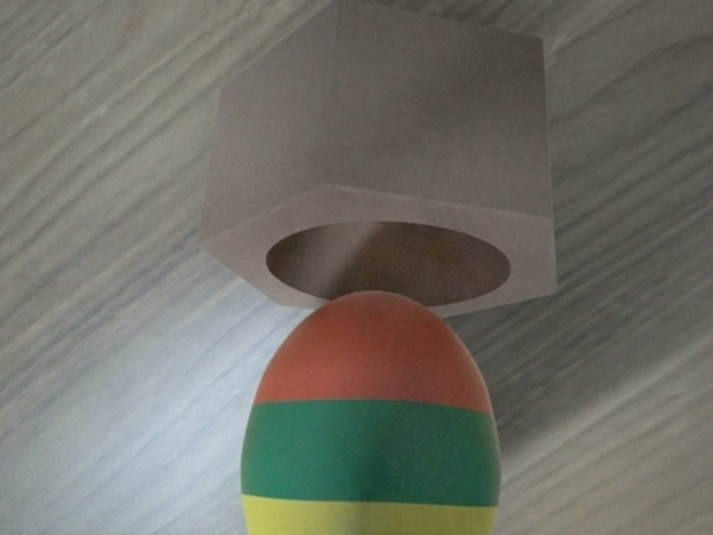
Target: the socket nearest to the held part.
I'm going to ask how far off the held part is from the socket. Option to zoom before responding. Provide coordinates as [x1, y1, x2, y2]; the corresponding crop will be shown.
[130, 135, 530, 535]
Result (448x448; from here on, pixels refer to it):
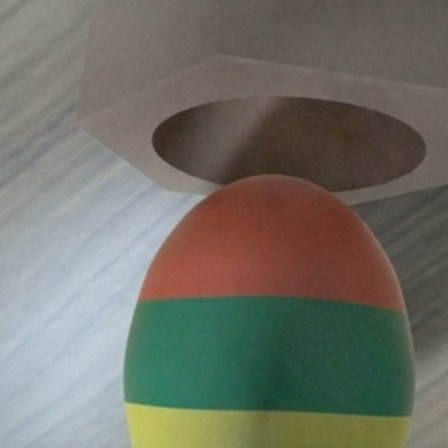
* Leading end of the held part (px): [275, 179]
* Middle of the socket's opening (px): [287, 153]
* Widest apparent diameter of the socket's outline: 274 px
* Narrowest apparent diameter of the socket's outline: 97 px
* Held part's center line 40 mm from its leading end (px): [269, 370]
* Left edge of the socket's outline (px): [153, 147]
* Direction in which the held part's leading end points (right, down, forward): [0.04, -0.94, 0.34]
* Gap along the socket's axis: 3.0 mm
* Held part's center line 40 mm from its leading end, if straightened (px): [266, 370]
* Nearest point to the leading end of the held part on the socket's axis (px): [286, 167]
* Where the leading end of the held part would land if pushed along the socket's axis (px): [275, 166]
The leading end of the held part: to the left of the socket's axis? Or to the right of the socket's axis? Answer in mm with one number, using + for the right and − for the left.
-2.4
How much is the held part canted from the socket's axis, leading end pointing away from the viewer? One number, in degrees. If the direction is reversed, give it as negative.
-1
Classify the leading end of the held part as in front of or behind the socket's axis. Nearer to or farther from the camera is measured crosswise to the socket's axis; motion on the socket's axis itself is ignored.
Behind
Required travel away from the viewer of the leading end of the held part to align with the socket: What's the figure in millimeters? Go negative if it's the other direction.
-8.5
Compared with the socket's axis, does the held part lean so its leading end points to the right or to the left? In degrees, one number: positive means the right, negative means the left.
-1
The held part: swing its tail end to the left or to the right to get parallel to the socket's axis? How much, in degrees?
Left, 1°
